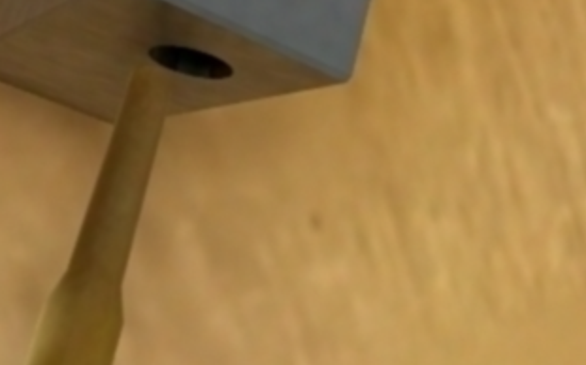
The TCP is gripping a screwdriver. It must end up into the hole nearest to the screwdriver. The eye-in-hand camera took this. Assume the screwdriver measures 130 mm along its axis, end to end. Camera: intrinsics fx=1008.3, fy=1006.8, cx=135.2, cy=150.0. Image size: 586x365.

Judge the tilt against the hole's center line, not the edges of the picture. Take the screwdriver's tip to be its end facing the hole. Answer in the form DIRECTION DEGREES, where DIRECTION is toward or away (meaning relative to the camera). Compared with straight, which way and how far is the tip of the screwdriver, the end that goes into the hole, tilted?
away 5
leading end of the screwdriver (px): [153, 75]
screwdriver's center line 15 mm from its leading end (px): [101, 254]
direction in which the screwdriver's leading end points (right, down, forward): [0.27, -0.92, 0.27]
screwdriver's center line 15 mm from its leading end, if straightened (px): [101, 256]
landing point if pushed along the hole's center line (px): [159, 54]
